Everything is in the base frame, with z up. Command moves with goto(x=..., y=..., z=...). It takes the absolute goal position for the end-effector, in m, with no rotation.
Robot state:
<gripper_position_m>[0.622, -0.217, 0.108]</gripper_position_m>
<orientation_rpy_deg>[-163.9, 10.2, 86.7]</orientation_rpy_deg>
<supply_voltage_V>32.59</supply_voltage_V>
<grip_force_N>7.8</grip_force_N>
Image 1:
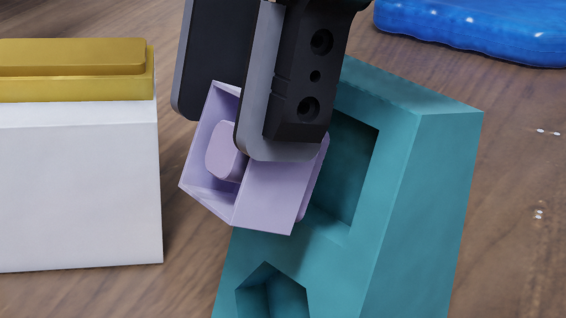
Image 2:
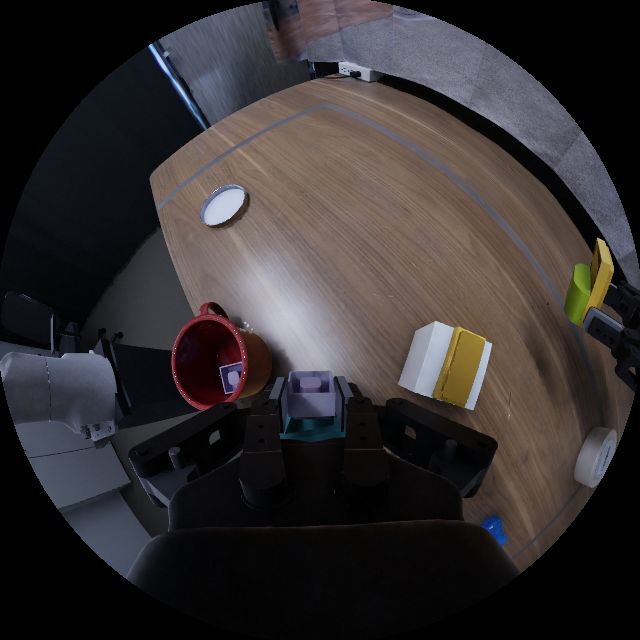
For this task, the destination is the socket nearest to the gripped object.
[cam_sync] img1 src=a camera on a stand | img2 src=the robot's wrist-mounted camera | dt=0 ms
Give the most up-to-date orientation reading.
[-163.9, 10.2, 86.7]

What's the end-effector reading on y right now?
-0.217
